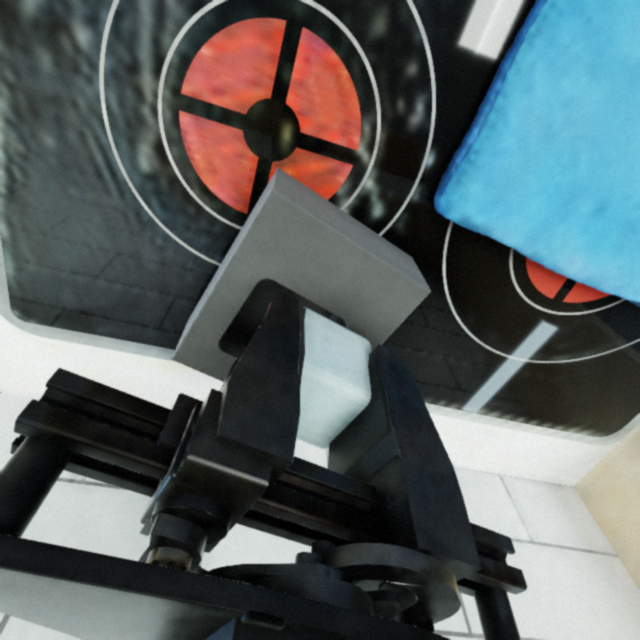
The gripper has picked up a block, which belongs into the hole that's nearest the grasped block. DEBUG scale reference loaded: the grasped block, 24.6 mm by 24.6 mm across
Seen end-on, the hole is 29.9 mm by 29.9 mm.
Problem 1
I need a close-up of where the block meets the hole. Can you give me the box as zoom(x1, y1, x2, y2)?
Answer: zoom(200, 210, 530, 540)
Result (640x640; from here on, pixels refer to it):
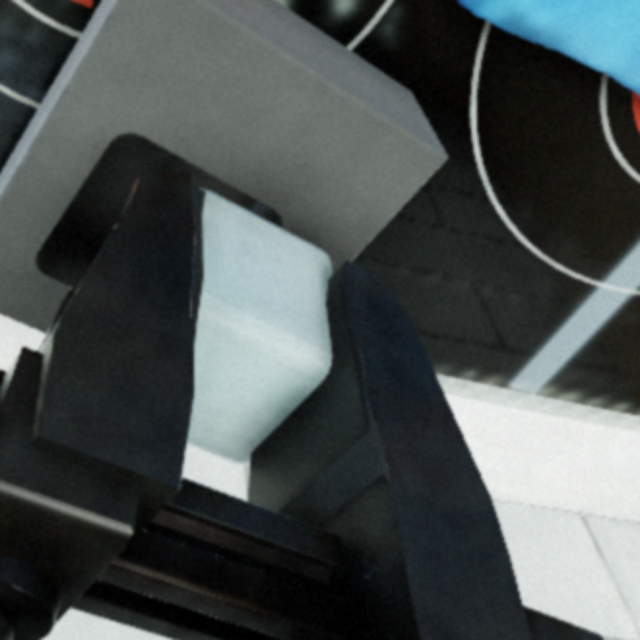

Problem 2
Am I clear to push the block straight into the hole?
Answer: Not yet. Swing the block's tail end 5 deg to the right and 3 deg toward the viewer, pivoting on its leading end. Roll it 2 deg clockwise, as seen from its tail end. Move the block 10 mm to the left. Then slide it straight in.

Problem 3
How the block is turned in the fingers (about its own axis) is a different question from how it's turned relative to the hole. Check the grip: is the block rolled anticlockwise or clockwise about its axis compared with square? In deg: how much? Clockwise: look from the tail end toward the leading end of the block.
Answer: Clockwise, 2 deg

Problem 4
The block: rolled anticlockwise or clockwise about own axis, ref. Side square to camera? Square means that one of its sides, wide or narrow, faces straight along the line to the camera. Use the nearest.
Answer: Clockwise

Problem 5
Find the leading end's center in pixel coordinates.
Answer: (224, 268)

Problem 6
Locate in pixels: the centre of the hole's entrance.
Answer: (158, 243)

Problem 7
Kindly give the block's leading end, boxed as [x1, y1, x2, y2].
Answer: [119, 177, 335, 345]

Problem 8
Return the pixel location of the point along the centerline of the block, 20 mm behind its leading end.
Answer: (217, 367)

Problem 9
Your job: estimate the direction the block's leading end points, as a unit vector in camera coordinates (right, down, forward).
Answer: [0.04, -0.59, 0.80]

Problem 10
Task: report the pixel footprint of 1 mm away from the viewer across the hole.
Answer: 5.2

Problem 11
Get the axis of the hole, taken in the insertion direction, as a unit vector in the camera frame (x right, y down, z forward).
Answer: [-0.04, -0.55, 0.83]

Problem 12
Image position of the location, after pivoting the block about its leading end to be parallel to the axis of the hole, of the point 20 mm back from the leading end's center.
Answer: (230, 361)

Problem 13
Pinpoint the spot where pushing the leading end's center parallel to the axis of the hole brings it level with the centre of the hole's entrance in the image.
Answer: (223, 250)

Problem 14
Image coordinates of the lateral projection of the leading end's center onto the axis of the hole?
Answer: (157, 260)
